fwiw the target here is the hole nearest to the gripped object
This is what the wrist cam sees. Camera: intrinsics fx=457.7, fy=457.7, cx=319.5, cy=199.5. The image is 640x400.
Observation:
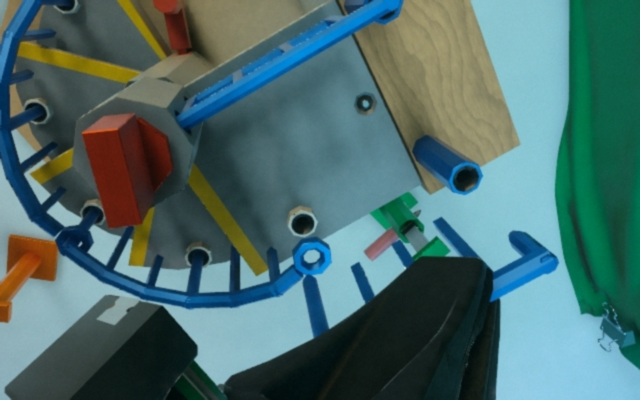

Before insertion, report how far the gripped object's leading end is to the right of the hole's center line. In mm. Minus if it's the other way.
-3.7
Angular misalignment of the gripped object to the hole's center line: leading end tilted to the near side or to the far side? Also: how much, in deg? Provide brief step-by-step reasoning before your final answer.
If it were straight, the gripped object would be seen about 33° from end-on
It's seen about 33° from end-on
Its back end leans 33 - 33 = 0°
Final answer: 0 deg
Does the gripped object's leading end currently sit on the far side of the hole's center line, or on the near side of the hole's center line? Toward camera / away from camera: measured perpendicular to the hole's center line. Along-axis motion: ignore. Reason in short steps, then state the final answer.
Leading end at (308, 277), hole at (312, 259)
Gap along the axis ≈ 7.1 mm
Pushed straight in, it lands at (306, 268)
Its miss has a component of 7.1 px to the far side
Scale that way ≈ 2.02 px/mm
Offset = 7.1 / 2.02 = 3.5 mm
Final answer: Far side
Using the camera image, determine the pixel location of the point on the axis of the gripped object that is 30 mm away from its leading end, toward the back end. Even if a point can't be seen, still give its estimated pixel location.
(318, 322)
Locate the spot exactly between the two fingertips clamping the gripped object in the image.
(465, 288)
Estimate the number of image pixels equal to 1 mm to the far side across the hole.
2.0
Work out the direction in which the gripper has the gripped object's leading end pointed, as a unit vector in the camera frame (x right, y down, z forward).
[-0.15, -0.38, 0.91]
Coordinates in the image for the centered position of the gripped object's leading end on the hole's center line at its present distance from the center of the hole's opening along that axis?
(315, 267)
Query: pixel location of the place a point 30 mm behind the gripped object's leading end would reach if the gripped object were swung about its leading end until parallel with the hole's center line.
(319, 322)
